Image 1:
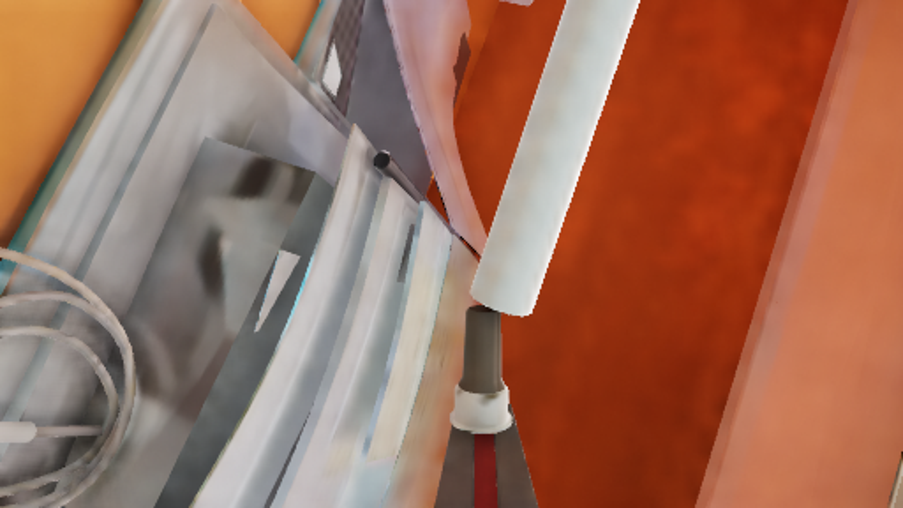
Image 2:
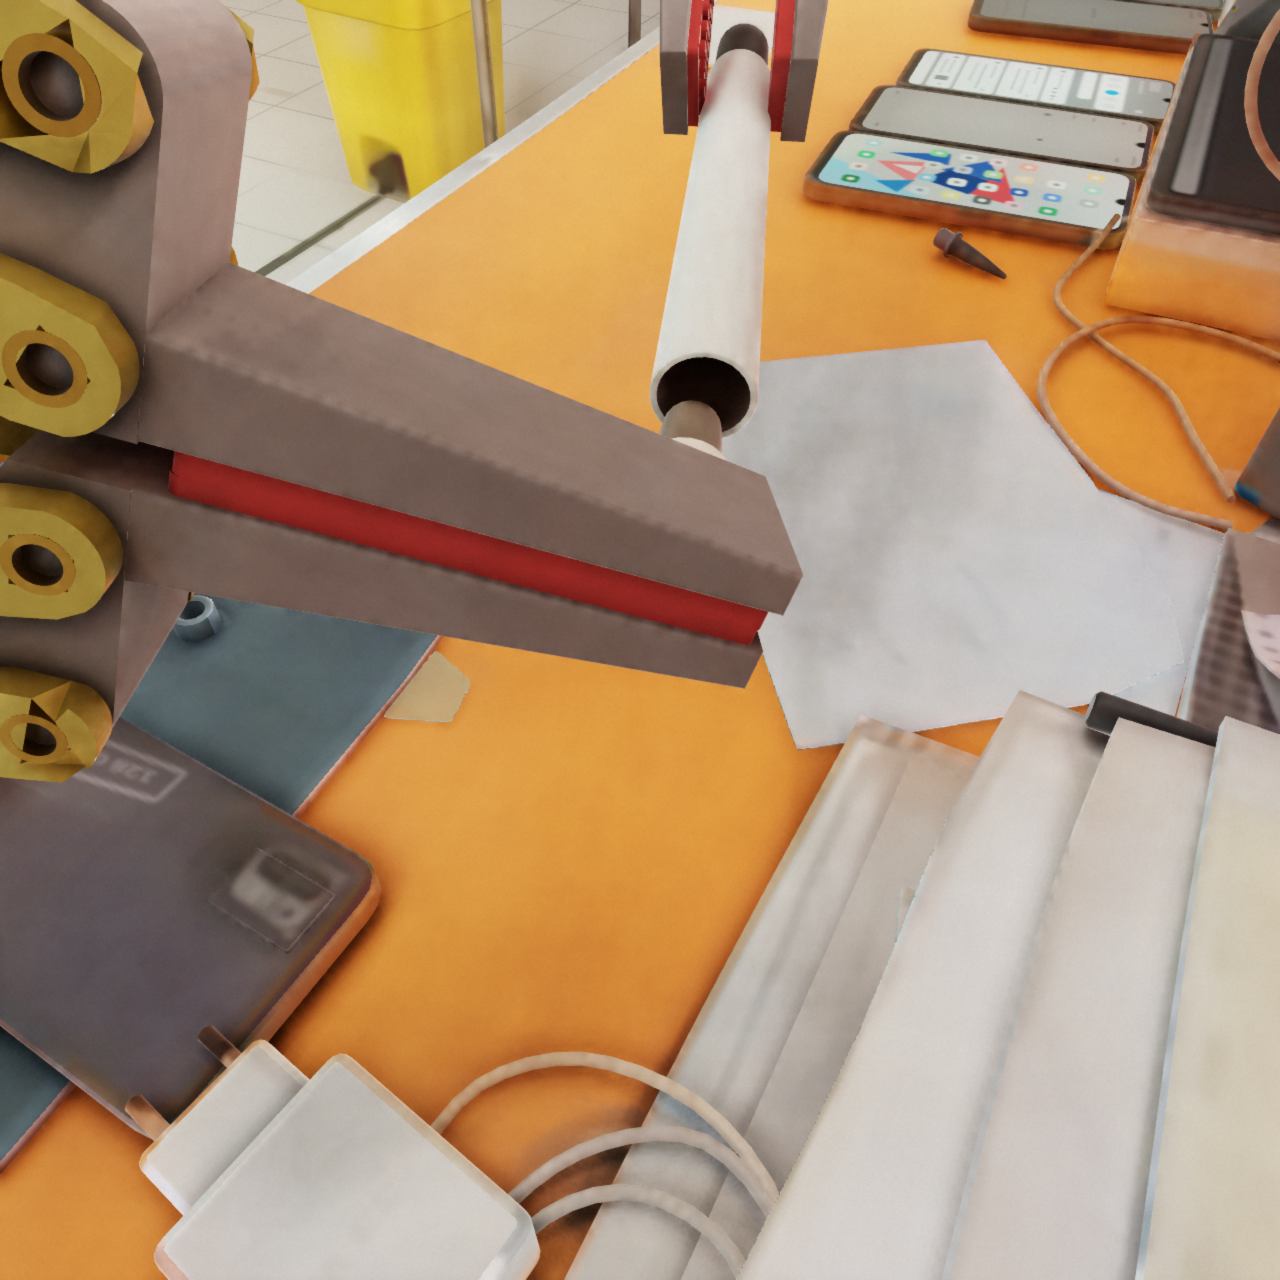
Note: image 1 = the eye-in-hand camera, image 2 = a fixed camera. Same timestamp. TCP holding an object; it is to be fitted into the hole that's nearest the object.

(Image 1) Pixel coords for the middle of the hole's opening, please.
[500, 302]

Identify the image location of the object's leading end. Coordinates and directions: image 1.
[483, 308]

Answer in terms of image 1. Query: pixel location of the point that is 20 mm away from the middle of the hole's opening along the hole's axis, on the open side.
[475, 378]

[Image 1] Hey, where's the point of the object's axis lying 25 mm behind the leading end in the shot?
[481, 410]

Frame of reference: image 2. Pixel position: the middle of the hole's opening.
[703, 398]

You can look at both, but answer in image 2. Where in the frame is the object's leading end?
[691, 427]

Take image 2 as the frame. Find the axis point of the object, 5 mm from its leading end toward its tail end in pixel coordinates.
[689, 441]

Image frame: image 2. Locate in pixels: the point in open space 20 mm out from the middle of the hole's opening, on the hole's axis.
[691, 494]

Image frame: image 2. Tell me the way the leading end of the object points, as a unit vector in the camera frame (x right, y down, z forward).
[0.10, -0.55, 0.83]

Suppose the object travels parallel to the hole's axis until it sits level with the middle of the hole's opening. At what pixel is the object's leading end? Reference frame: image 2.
[693, 416]

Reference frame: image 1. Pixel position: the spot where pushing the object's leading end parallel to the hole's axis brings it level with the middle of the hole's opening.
[486, 298]

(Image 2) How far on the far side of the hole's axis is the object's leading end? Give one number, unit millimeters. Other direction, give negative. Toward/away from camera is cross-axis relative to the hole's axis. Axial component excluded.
3.2

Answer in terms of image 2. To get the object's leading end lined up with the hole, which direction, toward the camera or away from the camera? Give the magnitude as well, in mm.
toward, 3.2 mm

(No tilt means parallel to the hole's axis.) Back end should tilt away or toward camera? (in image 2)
away

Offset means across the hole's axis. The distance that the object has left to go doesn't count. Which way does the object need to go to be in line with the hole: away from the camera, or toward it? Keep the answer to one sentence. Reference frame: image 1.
It needs to go away from the camera.

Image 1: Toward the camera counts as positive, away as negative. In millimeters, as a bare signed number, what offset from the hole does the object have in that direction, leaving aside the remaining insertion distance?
0.6
